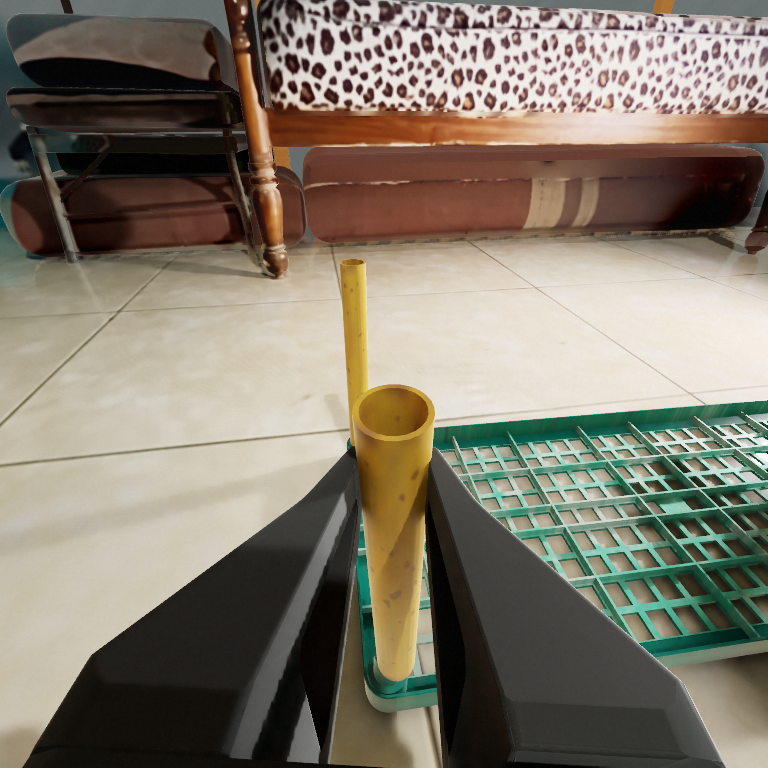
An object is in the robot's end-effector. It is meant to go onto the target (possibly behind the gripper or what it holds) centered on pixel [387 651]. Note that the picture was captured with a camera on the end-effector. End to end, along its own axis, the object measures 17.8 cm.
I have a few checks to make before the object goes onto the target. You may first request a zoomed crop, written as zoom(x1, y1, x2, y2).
zoom(310, 570, 470, 730)
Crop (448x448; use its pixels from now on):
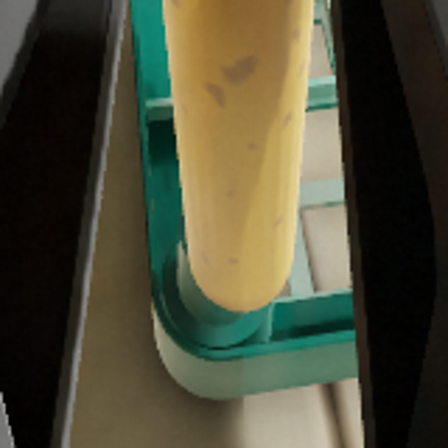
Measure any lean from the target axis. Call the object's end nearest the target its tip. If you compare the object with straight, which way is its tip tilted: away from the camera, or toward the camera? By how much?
Away from the camera, 7 degrees
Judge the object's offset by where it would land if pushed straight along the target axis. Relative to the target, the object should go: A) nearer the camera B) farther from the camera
B
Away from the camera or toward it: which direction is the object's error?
Toward the camera.
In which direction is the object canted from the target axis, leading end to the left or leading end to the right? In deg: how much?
right, 1°
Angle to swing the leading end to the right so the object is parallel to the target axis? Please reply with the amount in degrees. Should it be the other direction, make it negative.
-1
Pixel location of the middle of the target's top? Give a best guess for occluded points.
[218, 228]
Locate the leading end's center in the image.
[240, 248]
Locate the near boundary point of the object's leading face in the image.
[240, 312]
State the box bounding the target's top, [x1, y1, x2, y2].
[178, 185, 258, 273]
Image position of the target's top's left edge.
[177, 226]
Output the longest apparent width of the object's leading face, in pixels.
123 px
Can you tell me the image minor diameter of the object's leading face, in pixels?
105 px
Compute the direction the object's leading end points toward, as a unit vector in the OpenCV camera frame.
[0.02, 0.77, 0.64]
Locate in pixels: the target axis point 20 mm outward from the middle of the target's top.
[218, 176]
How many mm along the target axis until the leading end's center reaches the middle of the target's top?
5.9 mm
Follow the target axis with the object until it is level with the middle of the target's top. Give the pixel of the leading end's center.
[240, 262]
